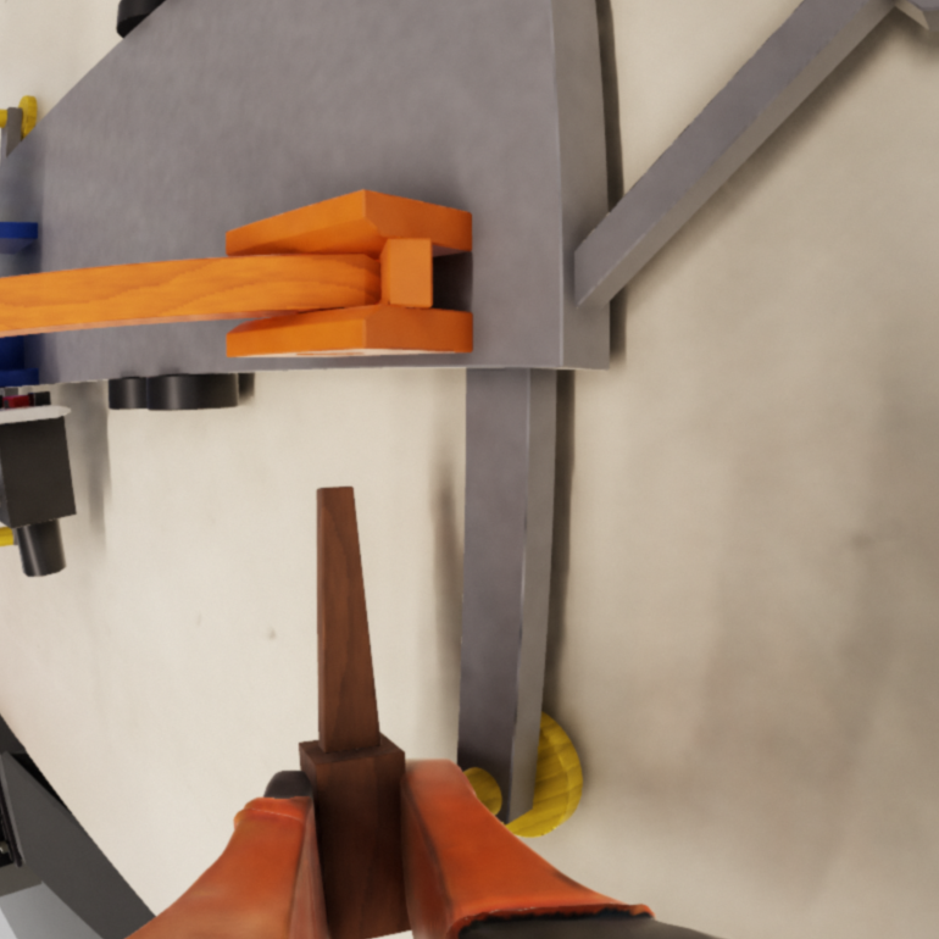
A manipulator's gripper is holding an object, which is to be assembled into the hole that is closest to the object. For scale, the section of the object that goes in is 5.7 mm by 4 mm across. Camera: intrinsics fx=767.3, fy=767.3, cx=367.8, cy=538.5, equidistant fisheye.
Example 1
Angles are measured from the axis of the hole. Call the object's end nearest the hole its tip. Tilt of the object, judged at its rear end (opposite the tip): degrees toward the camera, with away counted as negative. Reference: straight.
10°
